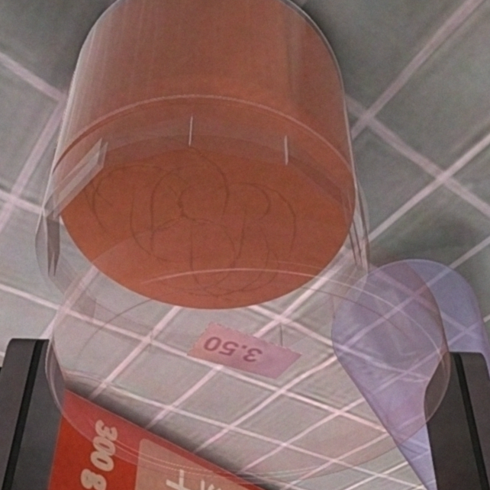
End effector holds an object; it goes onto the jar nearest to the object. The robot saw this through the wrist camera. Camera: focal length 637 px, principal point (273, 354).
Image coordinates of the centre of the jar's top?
(206, 273)
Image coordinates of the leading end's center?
(250, 359)
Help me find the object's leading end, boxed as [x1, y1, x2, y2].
[54, 214, 441, 448]
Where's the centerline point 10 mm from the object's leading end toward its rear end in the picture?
(250, 398)
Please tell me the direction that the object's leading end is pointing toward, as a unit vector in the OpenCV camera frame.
[-0.02, -0.80, 0.59]
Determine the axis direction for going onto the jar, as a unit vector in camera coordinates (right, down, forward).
[-0.03, -0.82, 0.57]
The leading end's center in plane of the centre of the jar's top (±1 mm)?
no
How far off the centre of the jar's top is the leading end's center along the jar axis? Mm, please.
25.2 mm
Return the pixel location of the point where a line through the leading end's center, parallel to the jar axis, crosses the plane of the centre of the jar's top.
(249, 273)
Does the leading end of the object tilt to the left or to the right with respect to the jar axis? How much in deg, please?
right, 0.5 degrees
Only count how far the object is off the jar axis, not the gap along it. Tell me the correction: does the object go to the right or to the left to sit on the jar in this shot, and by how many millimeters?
To the left, 10.2 millimeters
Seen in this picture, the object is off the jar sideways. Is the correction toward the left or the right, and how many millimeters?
Toward the left, 10.2 mm
